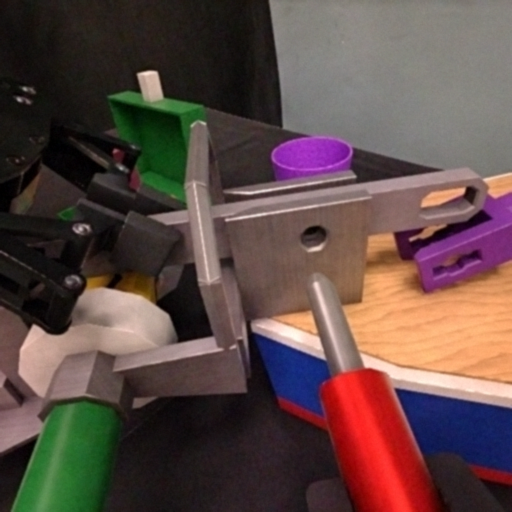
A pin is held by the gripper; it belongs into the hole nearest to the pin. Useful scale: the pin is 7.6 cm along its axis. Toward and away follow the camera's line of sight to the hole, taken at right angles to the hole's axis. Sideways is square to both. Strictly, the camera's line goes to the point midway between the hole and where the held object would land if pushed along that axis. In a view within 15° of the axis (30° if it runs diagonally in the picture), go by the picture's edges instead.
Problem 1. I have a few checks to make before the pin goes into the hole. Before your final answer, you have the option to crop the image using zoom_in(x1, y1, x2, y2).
zoom_in(220, 210, 430, 420)
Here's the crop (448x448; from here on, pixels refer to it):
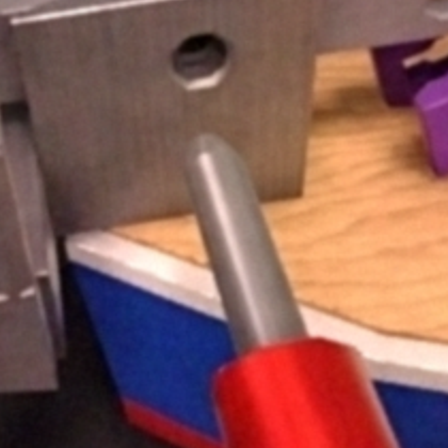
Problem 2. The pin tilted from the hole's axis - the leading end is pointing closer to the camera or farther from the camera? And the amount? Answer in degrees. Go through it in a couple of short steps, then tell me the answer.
If it were straight, the pin would be seen about 44° from end-on
It's seen about 54° from end-on
Its tail end leans 54 - 44 = 10° farther from the camera, so its leading end points closer to the camera
So: Closer, 10°
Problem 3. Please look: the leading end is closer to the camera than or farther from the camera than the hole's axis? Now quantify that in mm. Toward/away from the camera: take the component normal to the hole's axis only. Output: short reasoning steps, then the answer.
Leading end at (203, 142), hole at (201, 60)
Gap along the axis ≈ 22.7 mm
Pushed straight in, it lands at (171, 51)
Its miss has a component of 19.2 px closer to the camera
Scale that way ≈ 4.77 px/mm
Offset = 19.2 / 4.77 = 4.0 mm
So: Closer, 4.0 mm
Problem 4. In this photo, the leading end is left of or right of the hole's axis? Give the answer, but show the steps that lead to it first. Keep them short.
Leading end at (203, 142), hole at (201, 60)
Gap along the axis ≈ 22.7 mm
Pushed straight in, it lands at (171, 51)
Its miss has a component of 25.0 px left
Scale that way ≈ 6.09 px/mm
Offset = 25.0 / 6.09 = 4.1 mm
So: Left
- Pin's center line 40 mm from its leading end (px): (302, 430)
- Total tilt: 10°
